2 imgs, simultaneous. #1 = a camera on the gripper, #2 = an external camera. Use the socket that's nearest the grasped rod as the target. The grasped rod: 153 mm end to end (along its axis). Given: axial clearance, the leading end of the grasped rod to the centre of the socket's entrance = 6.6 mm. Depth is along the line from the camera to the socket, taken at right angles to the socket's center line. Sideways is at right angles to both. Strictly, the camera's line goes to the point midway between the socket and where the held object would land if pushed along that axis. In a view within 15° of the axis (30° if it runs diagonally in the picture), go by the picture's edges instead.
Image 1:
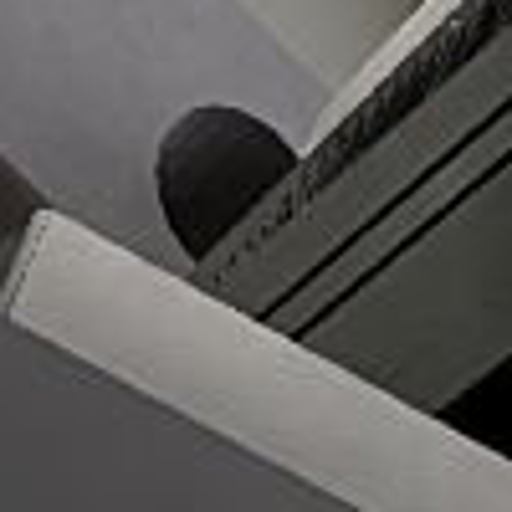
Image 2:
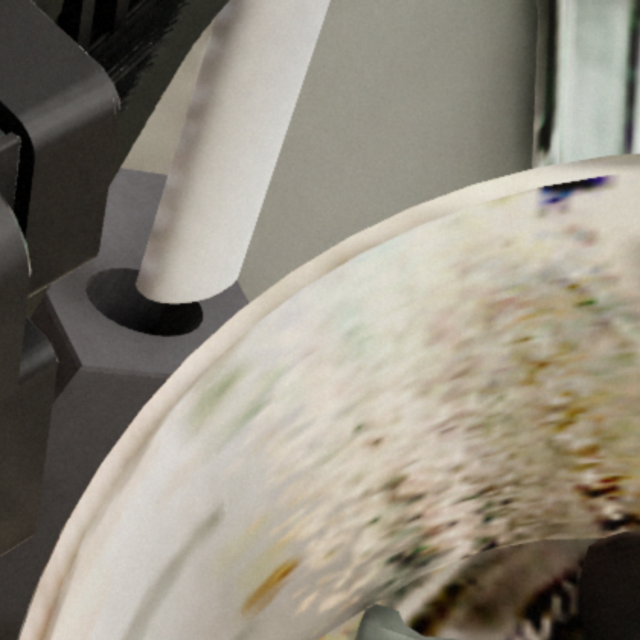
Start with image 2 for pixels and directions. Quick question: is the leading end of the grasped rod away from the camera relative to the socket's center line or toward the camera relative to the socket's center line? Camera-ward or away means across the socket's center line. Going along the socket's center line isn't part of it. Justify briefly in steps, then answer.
Image 2: leading end at (185, 283), socket at (145, 302)
Image 1: leading end at (361, 158), socket at (239, 197)
Let g be the gap along the axis, d the offset away from image 2's camera, and s the offset to the right in image 2
s ≈ 2.4 mm
In image 2 it looks 4.5 mm out along the axis: 0.85 g + 0.53 d = 4.5
In image 1 it looks 3.2 mm across the axis (right is positive): -0.69 d + 0.72 s = 3.2
Solving: g = 6.6 mm, d = -2.1 mm
So: toward
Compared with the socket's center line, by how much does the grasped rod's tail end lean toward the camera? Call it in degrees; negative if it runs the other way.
14
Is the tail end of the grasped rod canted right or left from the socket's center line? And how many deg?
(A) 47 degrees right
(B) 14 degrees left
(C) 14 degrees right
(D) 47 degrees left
B
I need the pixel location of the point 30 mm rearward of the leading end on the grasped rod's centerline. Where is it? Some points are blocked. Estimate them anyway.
(246, 91)
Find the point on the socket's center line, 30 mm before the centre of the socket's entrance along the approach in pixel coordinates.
(285, 118)
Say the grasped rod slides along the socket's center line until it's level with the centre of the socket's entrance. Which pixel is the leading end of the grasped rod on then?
(155, 322)
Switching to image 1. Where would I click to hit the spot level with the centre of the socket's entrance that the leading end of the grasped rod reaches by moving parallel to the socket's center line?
(282, 239)
